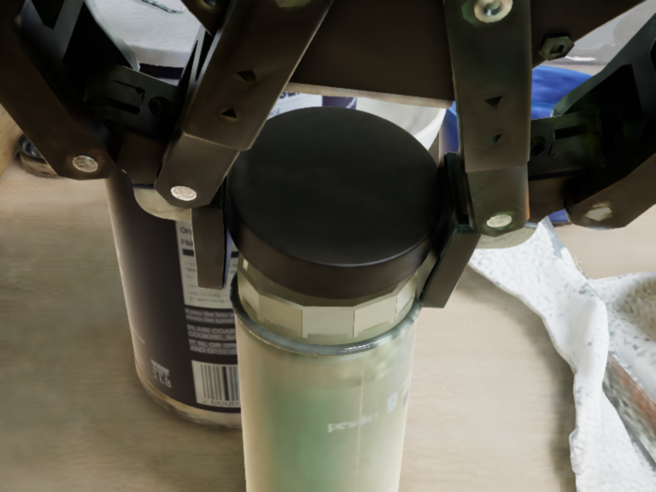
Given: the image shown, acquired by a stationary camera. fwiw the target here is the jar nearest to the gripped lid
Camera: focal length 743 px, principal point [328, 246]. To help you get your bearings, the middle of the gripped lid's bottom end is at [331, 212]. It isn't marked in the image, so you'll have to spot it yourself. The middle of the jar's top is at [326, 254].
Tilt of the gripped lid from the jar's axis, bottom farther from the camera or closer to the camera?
farther

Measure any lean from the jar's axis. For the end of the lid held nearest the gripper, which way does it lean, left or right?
right

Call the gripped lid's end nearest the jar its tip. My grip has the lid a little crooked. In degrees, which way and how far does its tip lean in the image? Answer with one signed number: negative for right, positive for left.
5°

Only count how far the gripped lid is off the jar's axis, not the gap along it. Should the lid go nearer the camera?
Yes

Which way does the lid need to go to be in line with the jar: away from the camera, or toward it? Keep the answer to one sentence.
It needs to go toward the camera.

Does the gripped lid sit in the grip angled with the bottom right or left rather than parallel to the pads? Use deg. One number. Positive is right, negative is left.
0

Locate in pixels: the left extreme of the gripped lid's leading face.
[226, 203]

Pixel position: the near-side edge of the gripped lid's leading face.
[326, 299]

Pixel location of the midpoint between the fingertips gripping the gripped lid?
[322, 271]

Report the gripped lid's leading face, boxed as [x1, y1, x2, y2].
[226, 139, 434, 299]

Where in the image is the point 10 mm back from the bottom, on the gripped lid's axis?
[336, 184]

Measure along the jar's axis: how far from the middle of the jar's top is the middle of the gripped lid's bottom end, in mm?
10.3 mm

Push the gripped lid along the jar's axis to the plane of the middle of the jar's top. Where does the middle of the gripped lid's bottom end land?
[330, 248]
